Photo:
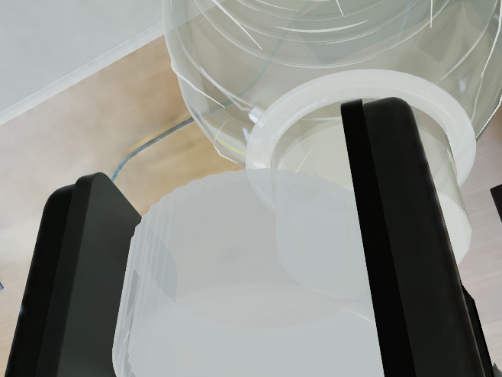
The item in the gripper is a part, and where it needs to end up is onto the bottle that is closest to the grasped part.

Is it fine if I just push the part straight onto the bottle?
No. Swing the part's back end 2° farther from the camera, pivoting on its leading end. Shift the part 13.0 mm right and 7.8 mm farther from the camera. Then push it straight on.
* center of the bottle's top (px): [373, 246]
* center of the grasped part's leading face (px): [262, 261]
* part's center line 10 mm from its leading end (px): [262, 344]
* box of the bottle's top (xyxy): [277, 181, 472, 300]
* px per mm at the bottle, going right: 8.2
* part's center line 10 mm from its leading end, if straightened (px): [263, 346]
